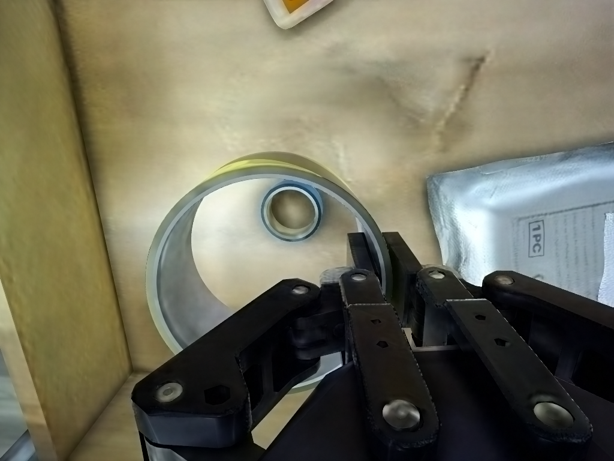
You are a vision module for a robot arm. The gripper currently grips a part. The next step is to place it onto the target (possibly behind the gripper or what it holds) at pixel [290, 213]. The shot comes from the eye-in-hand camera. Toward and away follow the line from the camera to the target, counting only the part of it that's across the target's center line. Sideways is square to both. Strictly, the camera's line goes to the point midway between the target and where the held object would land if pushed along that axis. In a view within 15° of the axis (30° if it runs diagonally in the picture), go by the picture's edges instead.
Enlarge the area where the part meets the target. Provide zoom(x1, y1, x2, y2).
zoom(150, 90, 420, 360)
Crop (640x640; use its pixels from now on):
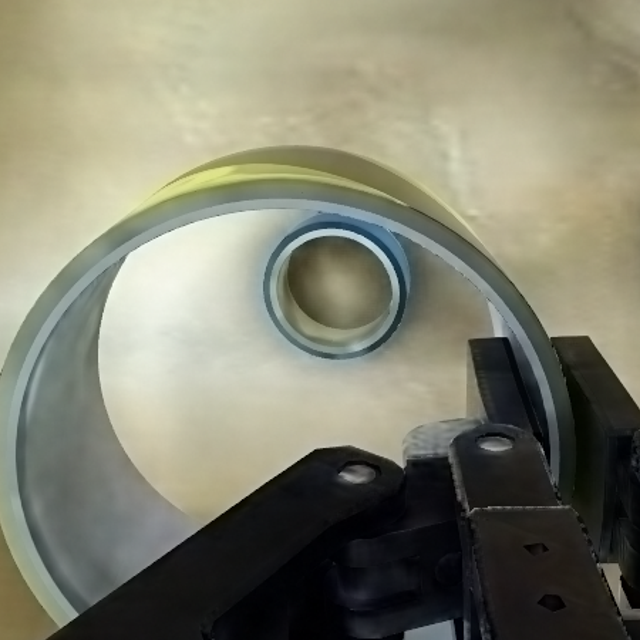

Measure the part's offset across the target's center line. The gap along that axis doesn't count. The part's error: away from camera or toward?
Away from the camera.

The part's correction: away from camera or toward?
Toward the camera.

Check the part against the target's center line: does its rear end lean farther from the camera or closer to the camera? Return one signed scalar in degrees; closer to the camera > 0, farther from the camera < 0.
8.4

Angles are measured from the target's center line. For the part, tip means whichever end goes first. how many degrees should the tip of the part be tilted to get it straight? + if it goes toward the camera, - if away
+8.4°

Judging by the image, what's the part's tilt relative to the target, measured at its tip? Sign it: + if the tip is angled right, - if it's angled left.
-5.8°

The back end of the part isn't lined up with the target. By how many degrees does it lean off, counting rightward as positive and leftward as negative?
+5.8°

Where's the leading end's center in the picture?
(298, 367)

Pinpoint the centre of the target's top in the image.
(334, 292)

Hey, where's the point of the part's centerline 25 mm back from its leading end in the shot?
(293, 410)

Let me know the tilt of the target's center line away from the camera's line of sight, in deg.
20.1

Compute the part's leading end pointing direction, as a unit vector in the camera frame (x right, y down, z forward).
[-0.04, -0.26, 0.96]

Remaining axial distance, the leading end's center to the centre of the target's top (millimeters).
43.0 mm

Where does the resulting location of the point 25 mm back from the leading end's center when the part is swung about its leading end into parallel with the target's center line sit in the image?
(271, 421)

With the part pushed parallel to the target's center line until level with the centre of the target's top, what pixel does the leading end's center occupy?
(332, 299)
